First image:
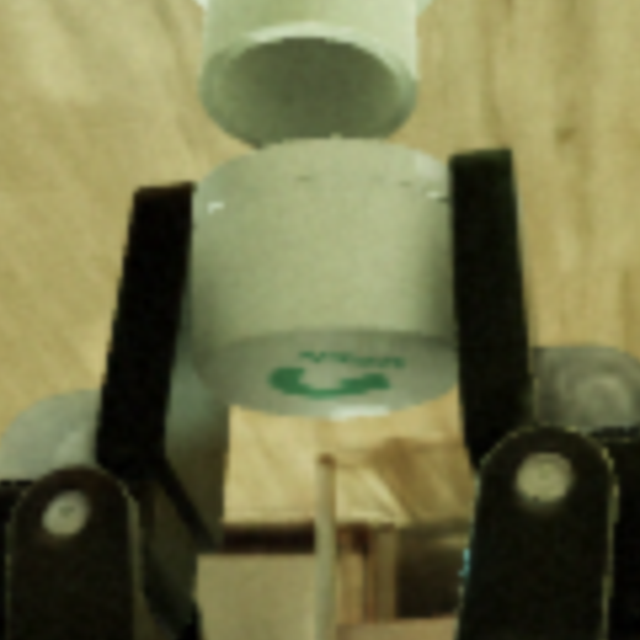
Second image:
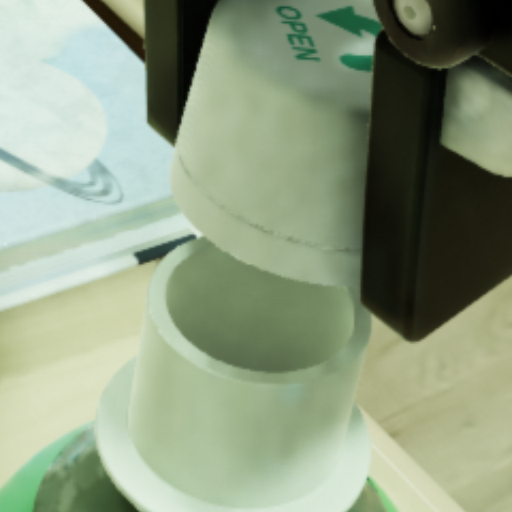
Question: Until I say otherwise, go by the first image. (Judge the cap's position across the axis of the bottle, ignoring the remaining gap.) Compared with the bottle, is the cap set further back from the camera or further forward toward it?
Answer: Further back
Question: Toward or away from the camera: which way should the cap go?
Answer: Toward the camera
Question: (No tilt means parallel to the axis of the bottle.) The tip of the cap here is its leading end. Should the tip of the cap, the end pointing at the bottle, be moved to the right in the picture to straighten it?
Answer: Yes
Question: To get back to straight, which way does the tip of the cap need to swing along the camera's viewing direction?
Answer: Away from the camera
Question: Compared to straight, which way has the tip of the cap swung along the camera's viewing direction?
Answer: Toward the camera
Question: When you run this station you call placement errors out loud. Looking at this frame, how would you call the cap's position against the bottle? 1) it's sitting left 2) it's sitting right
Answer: 2
